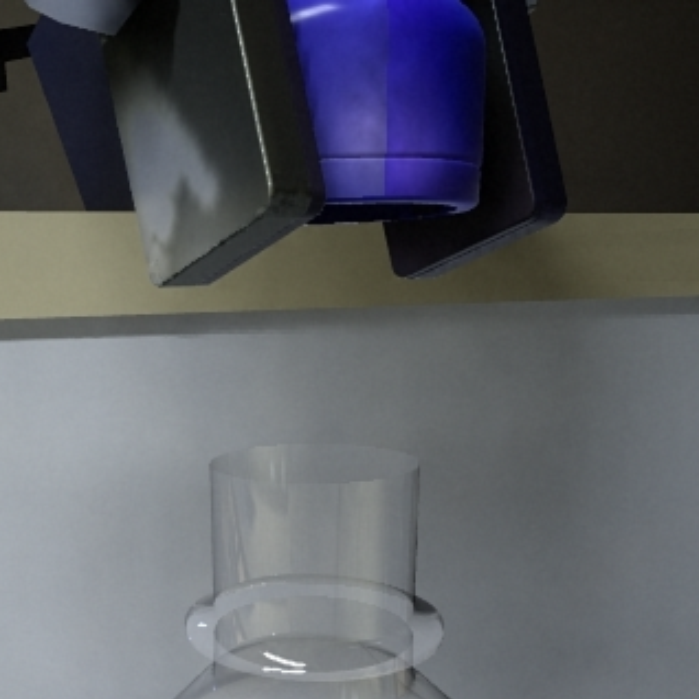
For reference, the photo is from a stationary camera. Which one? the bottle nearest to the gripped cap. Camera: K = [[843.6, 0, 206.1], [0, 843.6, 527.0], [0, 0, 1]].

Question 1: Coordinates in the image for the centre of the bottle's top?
x=312, y=603

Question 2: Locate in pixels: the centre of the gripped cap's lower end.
x=334, y=215

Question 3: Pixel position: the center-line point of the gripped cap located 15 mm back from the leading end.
x=335, y=66

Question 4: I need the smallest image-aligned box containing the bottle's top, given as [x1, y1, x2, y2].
[195, 567, 431, 651]

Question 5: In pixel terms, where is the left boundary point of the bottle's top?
x=196, y=601

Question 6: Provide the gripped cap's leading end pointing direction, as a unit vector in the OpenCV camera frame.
[0.03, 0.96, 0.27]

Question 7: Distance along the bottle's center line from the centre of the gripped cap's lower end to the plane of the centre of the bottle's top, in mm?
46.8 mm

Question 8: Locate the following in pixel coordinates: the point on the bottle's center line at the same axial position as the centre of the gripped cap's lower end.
x=314, y=216

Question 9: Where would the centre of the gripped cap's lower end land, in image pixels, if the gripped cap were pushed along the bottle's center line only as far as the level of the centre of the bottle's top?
x=329, y=607
